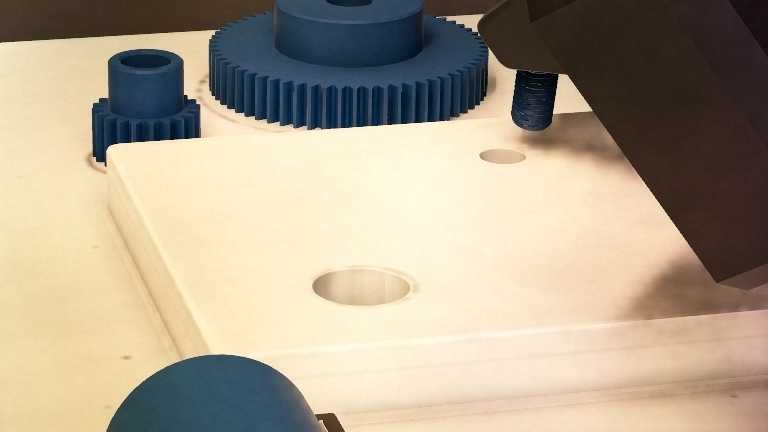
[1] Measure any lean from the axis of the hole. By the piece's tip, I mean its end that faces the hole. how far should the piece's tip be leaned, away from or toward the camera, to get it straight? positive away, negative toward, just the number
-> -18°
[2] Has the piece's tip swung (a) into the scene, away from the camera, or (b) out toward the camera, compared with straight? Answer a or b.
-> a
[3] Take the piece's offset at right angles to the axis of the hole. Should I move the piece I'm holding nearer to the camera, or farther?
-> I should move it nearer.
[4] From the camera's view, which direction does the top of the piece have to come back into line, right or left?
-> Left
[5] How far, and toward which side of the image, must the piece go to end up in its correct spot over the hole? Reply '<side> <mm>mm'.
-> left 5.3mm
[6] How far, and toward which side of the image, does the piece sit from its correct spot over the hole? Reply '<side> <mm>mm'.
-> right 5.3mm
